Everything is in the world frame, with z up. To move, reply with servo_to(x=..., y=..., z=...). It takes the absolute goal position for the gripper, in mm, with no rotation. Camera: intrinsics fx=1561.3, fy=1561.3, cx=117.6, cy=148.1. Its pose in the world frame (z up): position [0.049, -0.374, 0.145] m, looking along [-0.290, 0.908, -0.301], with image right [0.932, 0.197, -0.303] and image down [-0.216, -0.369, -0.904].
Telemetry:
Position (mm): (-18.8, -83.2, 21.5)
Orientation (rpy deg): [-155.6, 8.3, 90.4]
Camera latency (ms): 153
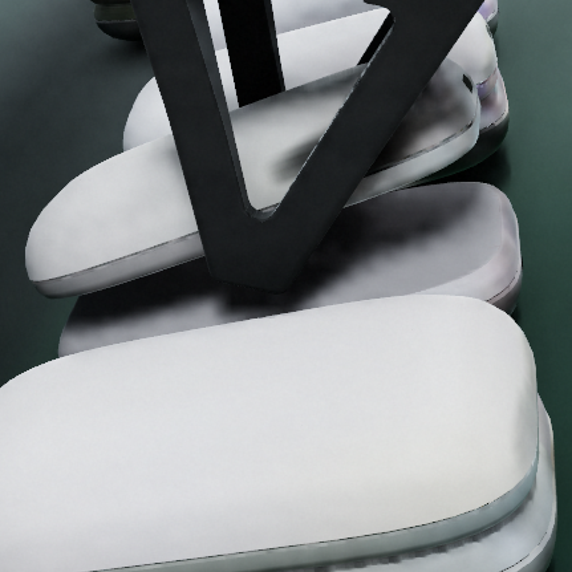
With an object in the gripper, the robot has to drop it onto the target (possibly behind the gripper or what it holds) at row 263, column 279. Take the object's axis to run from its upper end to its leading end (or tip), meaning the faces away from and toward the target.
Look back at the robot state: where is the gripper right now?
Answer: (-18.8, -83.2, 21.5)
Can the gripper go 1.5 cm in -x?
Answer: servo_to(x=-33.8, y=-83.2, z=21.5)
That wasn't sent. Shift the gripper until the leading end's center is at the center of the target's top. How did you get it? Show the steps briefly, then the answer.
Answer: Now at (-18.8, -83.2, 21.5)
Move by (0.5, -2.7, -12.3)
x: -18.8 + 0.5 = -18.3
y: -83.2 - 2.7 = -85.9
z: 21.5 - 12.3 = 9.2
Final answer: servo_to(x=-18.3, y=-85.9, z=9.2)
